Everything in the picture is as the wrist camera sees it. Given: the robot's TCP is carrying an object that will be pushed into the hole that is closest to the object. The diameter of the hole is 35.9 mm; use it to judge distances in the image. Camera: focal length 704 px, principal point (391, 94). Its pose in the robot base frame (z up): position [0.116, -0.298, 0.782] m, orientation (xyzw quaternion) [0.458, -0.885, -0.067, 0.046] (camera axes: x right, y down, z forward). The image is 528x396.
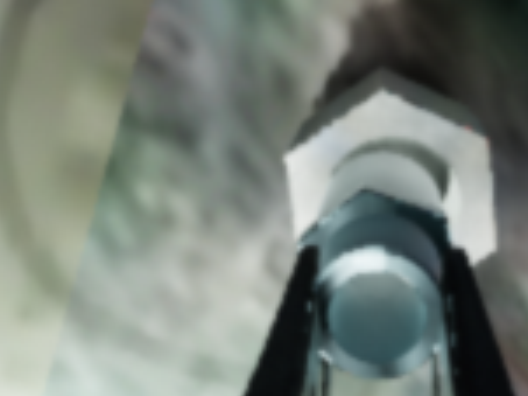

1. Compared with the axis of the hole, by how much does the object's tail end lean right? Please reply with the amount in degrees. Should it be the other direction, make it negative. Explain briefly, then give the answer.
Leading end at (382, 209)
50 mm back along its center line: (378, 290)
If it were straight, that would be at (383, 293)
The difference has a component of 5.0 px left
At about 5.2 px/mm, that's 5.0 / 5.2 = 1.0 mm
Its tail end leans asin(1.0 / 50) = 1° that way, so its leading end points right
Answer: -1

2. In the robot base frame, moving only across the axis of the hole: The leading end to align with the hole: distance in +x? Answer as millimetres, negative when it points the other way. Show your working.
Move right ≈ 2.8 mm, along [-0.54, -0.84, 0.00]
Move away from the camera ≈ -1.3 mm, along [-0.84, 0.54, 0.00]
x: 2.8 × -0.54 + -1.3 × -0.84 = -0.4 mm
Answer: -0.4

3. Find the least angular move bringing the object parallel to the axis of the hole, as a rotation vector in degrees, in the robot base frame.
[1, -1, 0]

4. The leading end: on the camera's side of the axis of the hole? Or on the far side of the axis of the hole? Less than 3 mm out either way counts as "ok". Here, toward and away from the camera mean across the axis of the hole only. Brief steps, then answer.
Leading end at (382, 209), hole at (392, 203)
Gap along the axis ≈ 0.6 mm
Pushed straight in, it lands at (381, 208)
Its miss has a component of 4.9 px away from the camera
Scale that way ≈ 3.66 px/mm
Offset = 4.9 / 3.66 = 1.3 mm
Answer: ok

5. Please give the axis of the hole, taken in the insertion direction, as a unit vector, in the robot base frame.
[0.00, 0.00, -1.00]
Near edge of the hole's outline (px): (389, 136)
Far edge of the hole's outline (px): (395, 268)
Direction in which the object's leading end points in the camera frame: [0.00, -0.15, 0.99]
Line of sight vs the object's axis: 18 degrees
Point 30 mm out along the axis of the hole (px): (395, 246)
